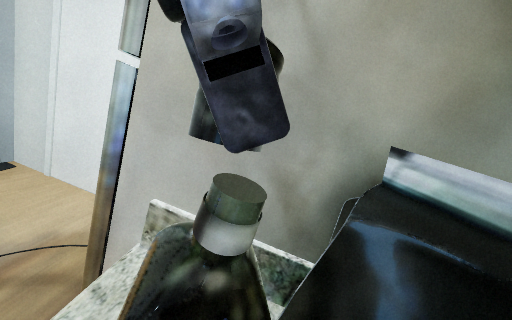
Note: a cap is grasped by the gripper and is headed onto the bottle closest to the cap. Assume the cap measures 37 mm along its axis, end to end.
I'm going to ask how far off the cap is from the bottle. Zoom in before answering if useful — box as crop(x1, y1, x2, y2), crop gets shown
crop(70, 10, 310, 250)
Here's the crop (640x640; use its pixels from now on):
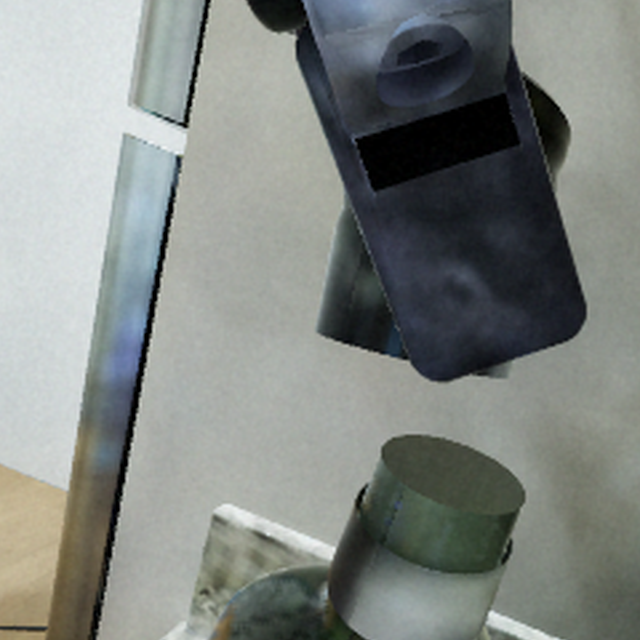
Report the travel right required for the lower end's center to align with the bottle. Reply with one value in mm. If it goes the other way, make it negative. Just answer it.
12.9
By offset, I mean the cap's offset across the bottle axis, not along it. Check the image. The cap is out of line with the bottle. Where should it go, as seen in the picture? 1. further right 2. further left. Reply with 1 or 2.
1
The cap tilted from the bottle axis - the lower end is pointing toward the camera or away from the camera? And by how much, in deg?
Toward, 7°
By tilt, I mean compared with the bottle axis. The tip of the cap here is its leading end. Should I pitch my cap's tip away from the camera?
Yes.
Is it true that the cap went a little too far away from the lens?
No
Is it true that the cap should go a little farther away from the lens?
Yes
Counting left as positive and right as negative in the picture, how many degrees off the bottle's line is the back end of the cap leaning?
6°
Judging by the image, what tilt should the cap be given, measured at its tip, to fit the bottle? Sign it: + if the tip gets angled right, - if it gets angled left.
-6°
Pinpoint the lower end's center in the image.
[416, 353]
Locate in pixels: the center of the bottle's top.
[455, 469]
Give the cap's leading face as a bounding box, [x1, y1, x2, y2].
[314, 329, 509, 378]
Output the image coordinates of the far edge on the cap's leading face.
[426, 350]
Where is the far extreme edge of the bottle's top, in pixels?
[460, 442]
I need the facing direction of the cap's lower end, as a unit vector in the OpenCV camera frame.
[-0.25, 0.96, 0.13]
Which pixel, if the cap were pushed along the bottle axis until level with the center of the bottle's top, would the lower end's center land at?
[382, 455]
